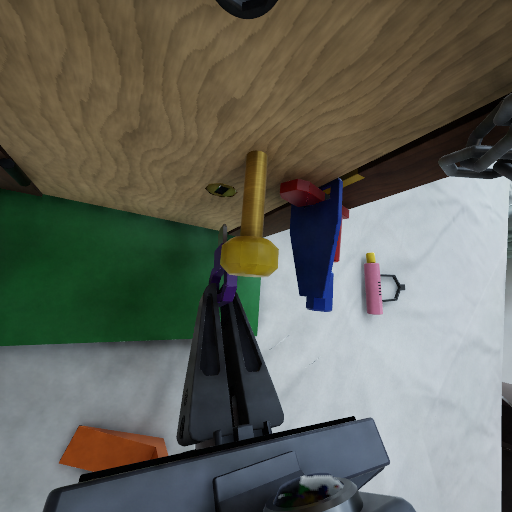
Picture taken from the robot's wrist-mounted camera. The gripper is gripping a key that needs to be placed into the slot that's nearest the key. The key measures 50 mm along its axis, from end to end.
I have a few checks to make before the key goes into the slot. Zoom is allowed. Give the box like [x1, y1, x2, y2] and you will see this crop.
[190, 160, 300, 270]
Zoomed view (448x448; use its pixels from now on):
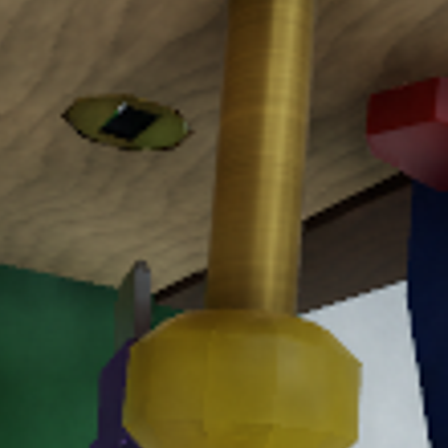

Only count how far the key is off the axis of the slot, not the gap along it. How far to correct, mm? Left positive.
3 mm

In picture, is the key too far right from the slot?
Yes

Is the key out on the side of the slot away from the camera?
Yes

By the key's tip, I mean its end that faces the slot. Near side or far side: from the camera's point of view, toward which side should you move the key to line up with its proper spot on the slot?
Near side

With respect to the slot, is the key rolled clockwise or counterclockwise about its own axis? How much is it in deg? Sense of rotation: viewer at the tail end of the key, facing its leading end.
Hard to tell from this view: probably between 18° clockwise and 15° counterclockwise. I'd look again from closer, or from another side.

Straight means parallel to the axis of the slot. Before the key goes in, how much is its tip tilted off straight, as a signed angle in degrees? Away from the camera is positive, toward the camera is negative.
+13°

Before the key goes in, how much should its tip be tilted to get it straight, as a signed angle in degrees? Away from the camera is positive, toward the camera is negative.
-13°

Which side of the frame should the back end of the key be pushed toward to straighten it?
Left

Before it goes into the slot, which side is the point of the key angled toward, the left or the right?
It's angled toward the left.

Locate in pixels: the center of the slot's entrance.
[127, 123]

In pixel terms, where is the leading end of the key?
[134, 269]

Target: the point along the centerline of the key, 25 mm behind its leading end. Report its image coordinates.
[130, 418]

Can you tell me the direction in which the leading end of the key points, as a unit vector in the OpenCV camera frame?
[-0.03, -0.93, 0.36]

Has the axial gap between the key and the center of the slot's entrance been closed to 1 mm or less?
no

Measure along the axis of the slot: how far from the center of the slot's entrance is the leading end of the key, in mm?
21 mm

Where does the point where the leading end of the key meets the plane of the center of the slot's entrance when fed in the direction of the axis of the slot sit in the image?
[147, 143]
